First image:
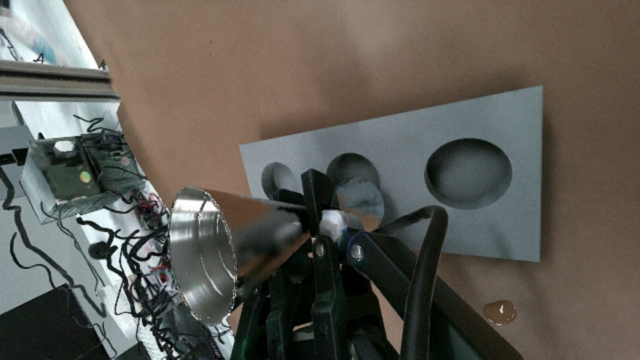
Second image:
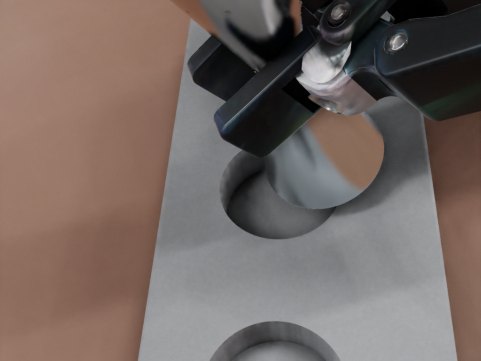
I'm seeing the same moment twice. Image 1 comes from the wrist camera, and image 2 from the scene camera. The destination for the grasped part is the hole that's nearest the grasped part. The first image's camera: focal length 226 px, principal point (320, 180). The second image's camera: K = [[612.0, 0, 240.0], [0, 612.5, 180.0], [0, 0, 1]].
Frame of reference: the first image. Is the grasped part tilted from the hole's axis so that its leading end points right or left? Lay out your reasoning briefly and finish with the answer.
Leading end at (356, 205)
50 mm back along its center line: (315, 217)
If it were straight, that would be at (324, 237)
The difference has a component of 11.1 px left
At about 1.57 px/mm, that's 11.1 / 1.57 = 7.1 mm
Its rear end leans asin(7.1 / 50) = 8° that way, so its leading end points right
Answer: right
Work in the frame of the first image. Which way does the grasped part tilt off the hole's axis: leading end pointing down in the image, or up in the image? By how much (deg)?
down, 11°
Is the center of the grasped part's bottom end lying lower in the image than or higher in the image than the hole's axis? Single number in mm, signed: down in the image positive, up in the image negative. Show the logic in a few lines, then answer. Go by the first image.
Leading end at (356, 205), hole at (351, 181)
Gap along the axis ≈ 11.0 mm
Pushed straight in, it lands at (361, 200)
Its miss has a component of 17.1 px down in the image
Scale that way ≈ 1.18 px/mm
Offset = 17.1 / 1.18 = 14.5 mm
Answer: 14.5
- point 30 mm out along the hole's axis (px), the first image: (334, 193)
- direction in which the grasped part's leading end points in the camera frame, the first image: [0.60, -0.05, 0.80]
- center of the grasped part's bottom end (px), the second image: (322, 154)
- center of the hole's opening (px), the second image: (279, 185)
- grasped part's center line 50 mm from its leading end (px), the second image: (283, 70)
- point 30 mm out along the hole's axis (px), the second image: (273, 135)
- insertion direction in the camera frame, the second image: [0.12, 0.56, 0.82]
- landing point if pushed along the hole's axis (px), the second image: (322, 172)
